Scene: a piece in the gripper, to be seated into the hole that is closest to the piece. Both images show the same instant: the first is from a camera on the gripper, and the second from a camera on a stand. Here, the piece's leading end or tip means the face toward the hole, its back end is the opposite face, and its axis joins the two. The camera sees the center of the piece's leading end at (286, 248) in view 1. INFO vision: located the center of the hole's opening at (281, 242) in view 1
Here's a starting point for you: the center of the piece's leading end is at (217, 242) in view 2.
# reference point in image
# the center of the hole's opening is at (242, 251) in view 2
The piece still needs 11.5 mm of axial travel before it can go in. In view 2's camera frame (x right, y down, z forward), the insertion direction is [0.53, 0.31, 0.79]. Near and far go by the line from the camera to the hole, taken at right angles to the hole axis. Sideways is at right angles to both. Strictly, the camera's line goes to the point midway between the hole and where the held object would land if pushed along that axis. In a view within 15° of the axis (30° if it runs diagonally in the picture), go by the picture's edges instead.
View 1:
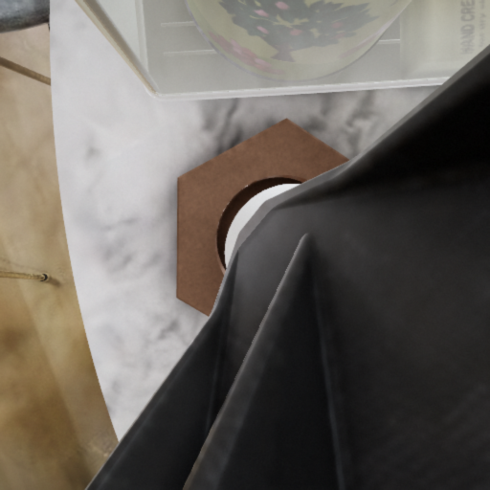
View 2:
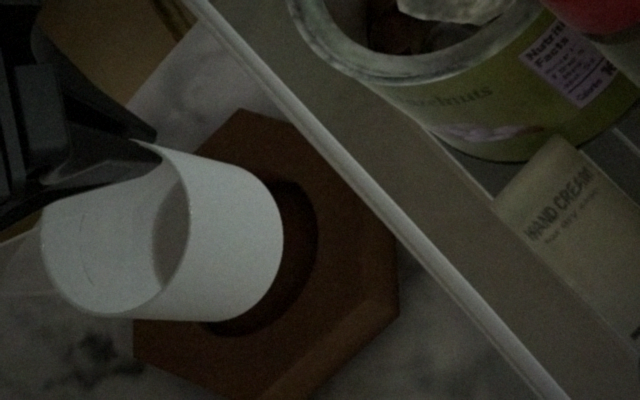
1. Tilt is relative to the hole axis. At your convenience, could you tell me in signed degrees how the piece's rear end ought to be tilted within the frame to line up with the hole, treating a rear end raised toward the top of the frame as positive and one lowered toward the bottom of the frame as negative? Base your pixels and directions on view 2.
+10.8°

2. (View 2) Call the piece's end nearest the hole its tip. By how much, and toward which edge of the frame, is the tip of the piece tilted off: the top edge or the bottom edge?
10.8° toward the top edge
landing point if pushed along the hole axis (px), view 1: (282, 244)
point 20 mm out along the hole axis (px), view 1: (290, 249)
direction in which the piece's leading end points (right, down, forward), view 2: [0.50, 0.09, 0.86]
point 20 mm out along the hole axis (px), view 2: (201, 230)
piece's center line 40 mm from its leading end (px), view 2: (133, 231)
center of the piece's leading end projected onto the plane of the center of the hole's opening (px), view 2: (241, 254)

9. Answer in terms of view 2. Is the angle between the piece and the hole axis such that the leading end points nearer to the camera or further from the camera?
further
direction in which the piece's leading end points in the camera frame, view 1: [-0.23, -0.23, 0.94]
